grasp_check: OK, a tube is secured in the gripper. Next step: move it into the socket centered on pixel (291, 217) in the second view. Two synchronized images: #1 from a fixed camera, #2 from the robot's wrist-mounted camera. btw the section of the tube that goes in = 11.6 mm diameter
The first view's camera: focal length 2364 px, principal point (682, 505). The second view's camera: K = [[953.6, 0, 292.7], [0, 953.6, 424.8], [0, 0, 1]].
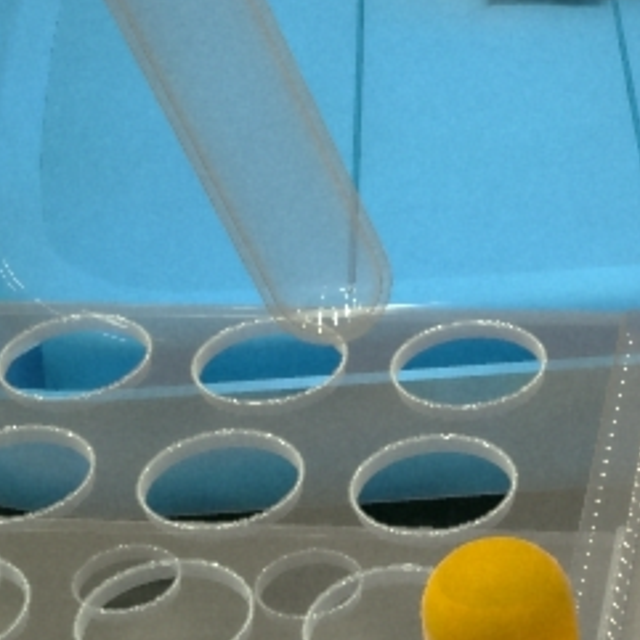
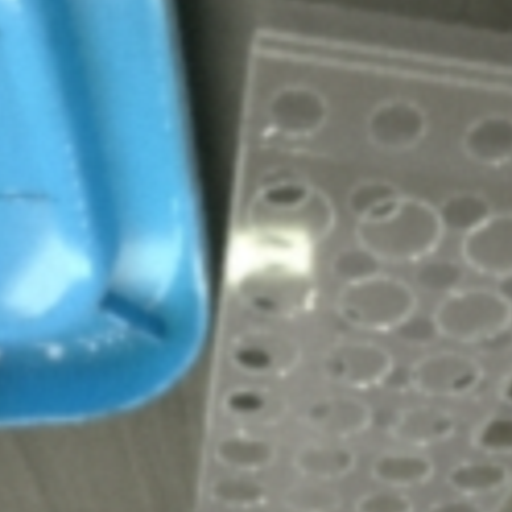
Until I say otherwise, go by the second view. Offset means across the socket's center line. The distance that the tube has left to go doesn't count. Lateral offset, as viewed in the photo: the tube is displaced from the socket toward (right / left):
Right

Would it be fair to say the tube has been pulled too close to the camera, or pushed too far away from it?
pushed

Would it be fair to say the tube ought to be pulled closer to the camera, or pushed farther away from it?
pulled

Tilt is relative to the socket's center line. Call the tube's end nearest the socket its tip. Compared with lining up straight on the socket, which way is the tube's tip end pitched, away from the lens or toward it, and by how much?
Toward the lens, 15.5°

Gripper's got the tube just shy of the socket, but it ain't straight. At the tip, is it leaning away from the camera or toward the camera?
Toward

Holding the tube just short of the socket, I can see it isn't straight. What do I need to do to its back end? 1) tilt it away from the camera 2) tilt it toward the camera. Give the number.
2
